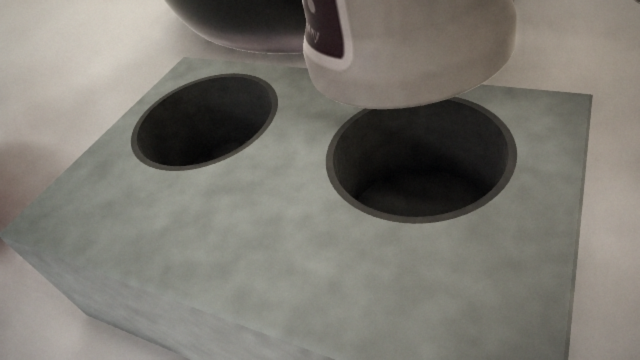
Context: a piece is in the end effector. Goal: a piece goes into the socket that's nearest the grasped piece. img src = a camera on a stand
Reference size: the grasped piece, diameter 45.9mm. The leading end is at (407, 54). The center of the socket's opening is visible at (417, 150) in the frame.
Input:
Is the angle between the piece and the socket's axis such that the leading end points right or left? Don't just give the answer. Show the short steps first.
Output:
Leading end at (407, 54)
10 mm back along its center line: (402, 12)
If it were straight, that would be at (405, 13)
The difference has a component of 2.9 px left
At about 4.79 px/mm, that's 2.9 / 4.79 = 0.6 mm
Its back end leans asin(0.6 / 10) = 3° that way, so its leading end points right
Final answer: right

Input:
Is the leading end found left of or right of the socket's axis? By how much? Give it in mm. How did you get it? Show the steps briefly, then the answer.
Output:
Leading end at (407, 54), socket at (417, 150)
Gap along the axis ≈ 30.0 mm
Pushed straight in, it lands at (412, 150)
Its miss has a component of 4.6 px left
Scale that way ≈ 3.73 px/mm
Offset = 4.6 / 3.73 = 1.2 mm
Final answer: 1.2 mm left

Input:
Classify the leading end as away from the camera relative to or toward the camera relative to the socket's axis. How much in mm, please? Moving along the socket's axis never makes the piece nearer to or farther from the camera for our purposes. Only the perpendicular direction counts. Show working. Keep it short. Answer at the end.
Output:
Leading end at (407, 54), socket at (417, 150)
Gap along the axis ≈ 30.0 mm
Pushed straight in, it lands at (412, 150)
Its miss has a component of 0.4 px toward the camera
Scale that way ≈ 2.5 px/mm
Offset = 0.4 / 2.5 = 0.2 mm
Final answer: 0.2 mm toward

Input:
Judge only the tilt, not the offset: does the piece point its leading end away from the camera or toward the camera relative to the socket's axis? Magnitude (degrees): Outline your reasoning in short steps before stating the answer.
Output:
Leading end at (407, 54)
10 mm back along its center line: (402, 12)
If it were straight, that would be at (405, 13)
The difference has a component of 1.8 px away from the camera
At about 2.25 px/mm, that's 1.8 / 2.25 = 0.8 mm
Its back end leans asin(0.8 / 10) = 5° that way, so its leading end points toward the camera
Final answer: 5° toward
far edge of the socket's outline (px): (414, 97)
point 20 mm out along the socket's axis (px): (414, 89)
